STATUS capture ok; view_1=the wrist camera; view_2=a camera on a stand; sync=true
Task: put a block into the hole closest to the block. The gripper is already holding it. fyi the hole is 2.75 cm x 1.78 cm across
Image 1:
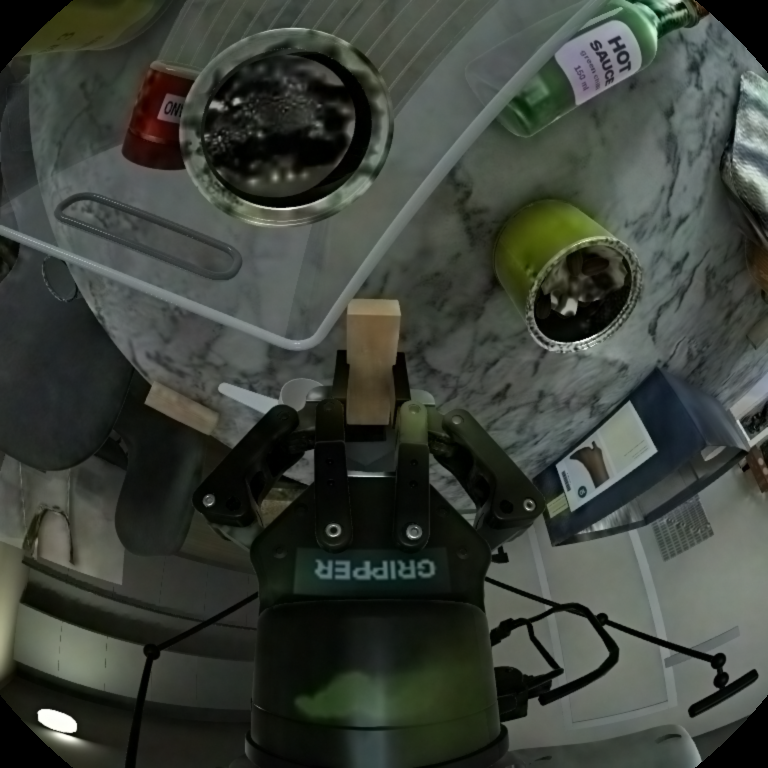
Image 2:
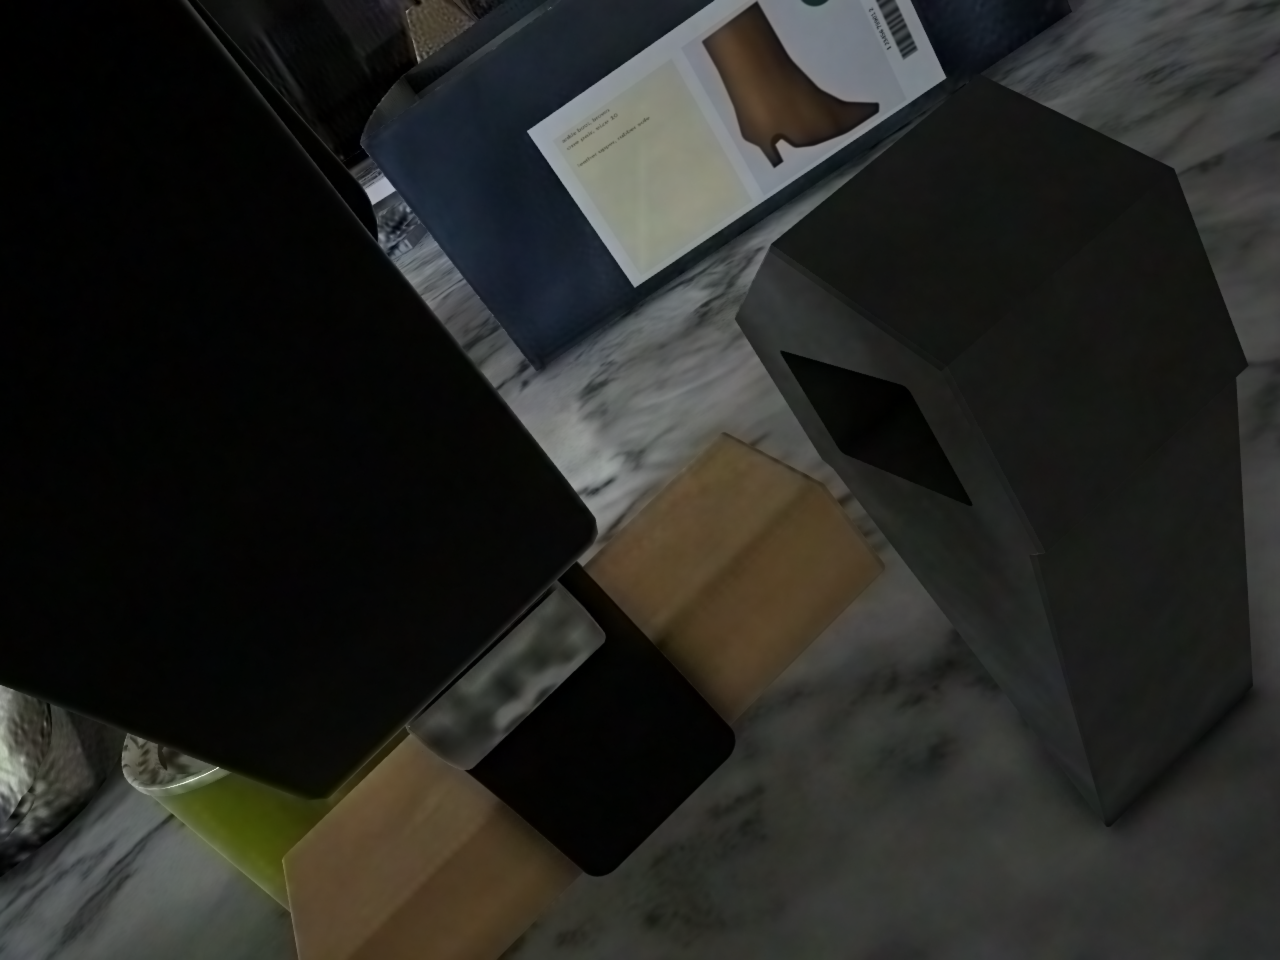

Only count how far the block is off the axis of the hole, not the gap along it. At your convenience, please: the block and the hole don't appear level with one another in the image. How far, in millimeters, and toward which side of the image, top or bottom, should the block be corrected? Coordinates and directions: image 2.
Toward the top, 1.0 mm
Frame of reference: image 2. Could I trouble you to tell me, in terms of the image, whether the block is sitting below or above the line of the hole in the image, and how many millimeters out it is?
Below, 1.0 mm
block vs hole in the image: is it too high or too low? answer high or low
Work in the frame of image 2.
low
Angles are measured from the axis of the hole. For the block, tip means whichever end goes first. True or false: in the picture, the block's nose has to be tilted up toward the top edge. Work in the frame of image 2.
False
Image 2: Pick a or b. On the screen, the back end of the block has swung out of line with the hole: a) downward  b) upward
a
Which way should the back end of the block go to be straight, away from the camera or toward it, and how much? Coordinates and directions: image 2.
Toward the camera, 3.3 degrees.
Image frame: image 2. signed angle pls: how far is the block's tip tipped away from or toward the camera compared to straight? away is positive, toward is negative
-3.3°
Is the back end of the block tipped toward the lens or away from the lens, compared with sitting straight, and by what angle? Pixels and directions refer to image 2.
Away from the lens, 3.3°
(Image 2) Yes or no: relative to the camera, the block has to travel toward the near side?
Yes
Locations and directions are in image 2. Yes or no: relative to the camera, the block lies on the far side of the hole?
Yes
